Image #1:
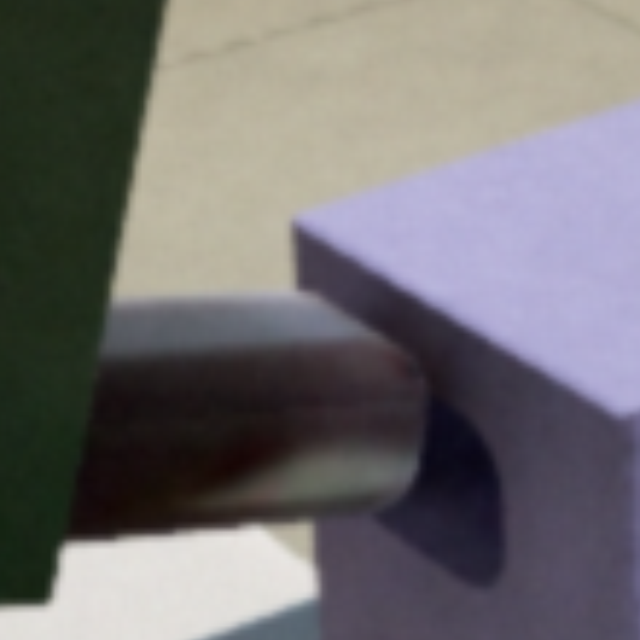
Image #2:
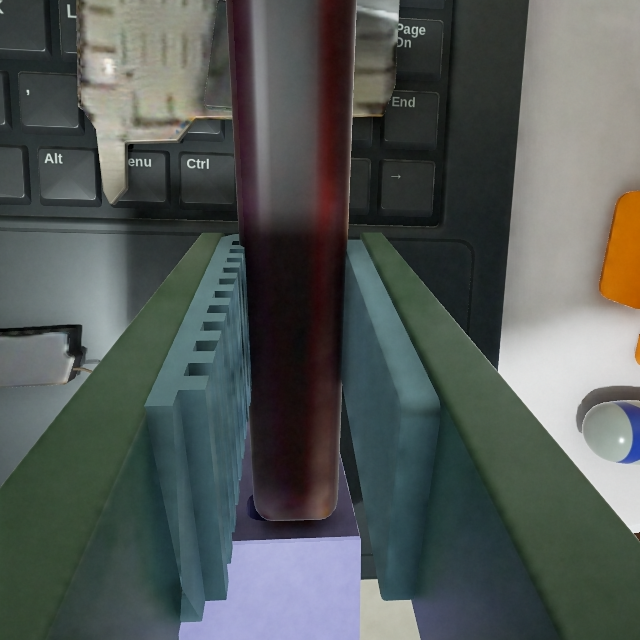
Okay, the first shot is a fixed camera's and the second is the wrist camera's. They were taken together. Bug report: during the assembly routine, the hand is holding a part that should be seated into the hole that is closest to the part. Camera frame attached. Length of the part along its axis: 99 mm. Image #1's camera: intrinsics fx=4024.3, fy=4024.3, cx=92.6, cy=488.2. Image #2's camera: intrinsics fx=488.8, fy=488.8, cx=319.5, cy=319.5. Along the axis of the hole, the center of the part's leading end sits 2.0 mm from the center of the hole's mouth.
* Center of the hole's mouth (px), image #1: x=421, y=471

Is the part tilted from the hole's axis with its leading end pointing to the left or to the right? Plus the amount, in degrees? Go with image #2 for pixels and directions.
0°
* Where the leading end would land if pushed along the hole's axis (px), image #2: x=296, y=517
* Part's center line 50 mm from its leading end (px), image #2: x=294, y=266

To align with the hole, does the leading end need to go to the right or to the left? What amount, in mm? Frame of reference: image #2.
Left, 1.7 mm

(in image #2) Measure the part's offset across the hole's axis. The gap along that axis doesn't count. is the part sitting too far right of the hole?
yes
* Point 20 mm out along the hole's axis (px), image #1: x=140, y=575
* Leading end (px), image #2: x=296, y=507
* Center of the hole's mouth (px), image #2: x=288, y=503
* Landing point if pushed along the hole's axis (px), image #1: x=402, y=387
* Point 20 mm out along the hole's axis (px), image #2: x=286, y=412
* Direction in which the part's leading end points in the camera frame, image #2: [-0.01, 0.91, 0.41]

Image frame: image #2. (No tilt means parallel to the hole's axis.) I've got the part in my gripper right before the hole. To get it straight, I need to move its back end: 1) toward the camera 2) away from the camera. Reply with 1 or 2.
2

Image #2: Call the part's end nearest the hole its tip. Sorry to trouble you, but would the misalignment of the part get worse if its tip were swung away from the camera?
Yes

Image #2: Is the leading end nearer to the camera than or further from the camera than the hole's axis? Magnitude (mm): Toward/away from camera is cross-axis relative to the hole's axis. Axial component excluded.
Nearer, 5.1 mm

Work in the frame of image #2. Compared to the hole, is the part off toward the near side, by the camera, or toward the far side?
Toward the near side, 5.1 mm.
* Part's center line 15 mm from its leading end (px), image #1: x=164, y=413
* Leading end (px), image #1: x=374, y=397

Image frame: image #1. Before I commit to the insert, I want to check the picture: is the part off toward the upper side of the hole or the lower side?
It's off toward the upper side in the picture.

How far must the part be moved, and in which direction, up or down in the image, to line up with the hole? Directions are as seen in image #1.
5.2 mm down
